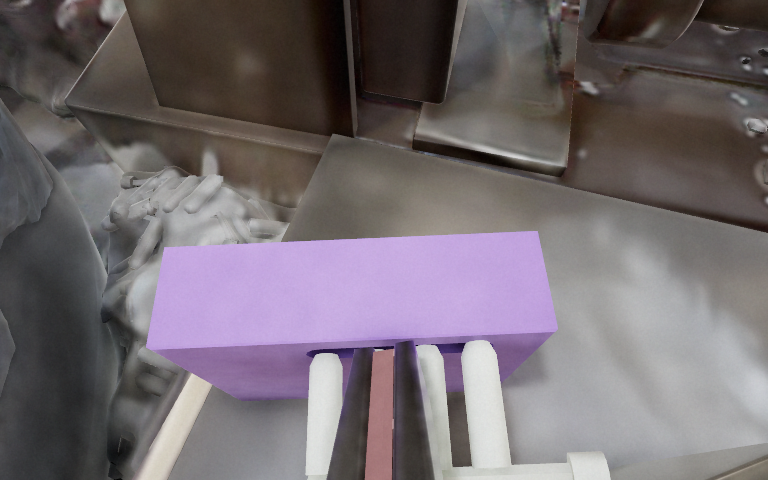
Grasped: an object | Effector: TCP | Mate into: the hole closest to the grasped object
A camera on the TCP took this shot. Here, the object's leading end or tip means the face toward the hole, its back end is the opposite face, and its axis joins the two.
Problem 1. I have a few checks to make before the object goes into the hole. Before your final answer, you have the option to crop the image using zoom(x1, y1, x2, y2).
zoom(210, 80, 610, 480)
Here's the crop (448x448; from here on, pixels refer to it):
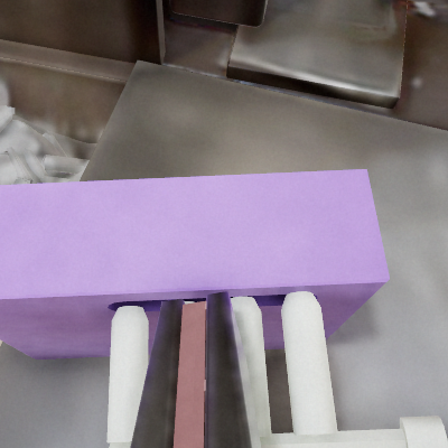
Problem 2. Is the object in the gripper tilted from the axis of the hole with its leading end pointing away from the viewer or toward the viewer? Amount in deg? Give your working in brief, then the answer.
Leading end at (212, 302)
10 mm back along its center line: (214, 347)
If it were straight, that would be at (215, 347)
The difference has a component of 0.0 px away from the viewer
At about 0.8 px/mm, that's 0.0 / 0.8 = 0.0 mm
Its back end leans asin(0.0 / 10) = 0° that way
Answer: 0°
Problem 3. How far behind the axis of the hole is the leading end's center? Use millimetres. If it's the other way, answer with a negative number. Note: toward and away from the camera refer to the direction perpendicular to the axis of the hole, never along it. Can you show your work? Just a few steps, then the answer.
Leading end at (212, 302), hole at (212, 303)
Gap along the axis ≈ 0.7 mm
Pushed straight in, it lands at (212, 299)
Its miss has a component of 4.0 px toward the viewer
Scale that way ≈ 1.09 px/mm
Offset = 4.0 / 1.09 = 3.7 mm
Answer: -3.7
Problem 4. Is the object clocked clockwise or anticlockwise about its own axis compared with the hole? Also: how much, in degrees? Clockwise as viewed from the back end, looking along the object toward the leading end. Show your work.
Across its leading end, its midline runs from (115, 310) to (316, 293)
Matched to the hole, that would run from (111, 305) to (314, 298)
So it's rolled about 11° anticlockwise
Answer: 11° anticlockwise
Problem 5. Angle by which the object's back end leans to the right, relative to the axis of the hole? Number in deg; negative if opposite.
-1
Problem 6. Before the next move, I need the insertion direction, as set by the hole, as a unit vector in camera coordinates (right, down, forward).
[-0.04, -0.89, 0.45]
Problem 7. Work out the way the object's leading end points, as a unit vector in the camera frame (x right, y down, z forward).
[-0.03, -0.89, 0.45]
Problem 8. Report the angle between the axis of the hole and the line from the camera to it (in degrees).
76
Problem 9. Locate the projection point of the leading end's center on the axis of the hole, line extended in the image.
(212, 306)
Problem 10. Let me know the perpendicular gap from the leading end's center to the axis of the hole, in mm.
3.7
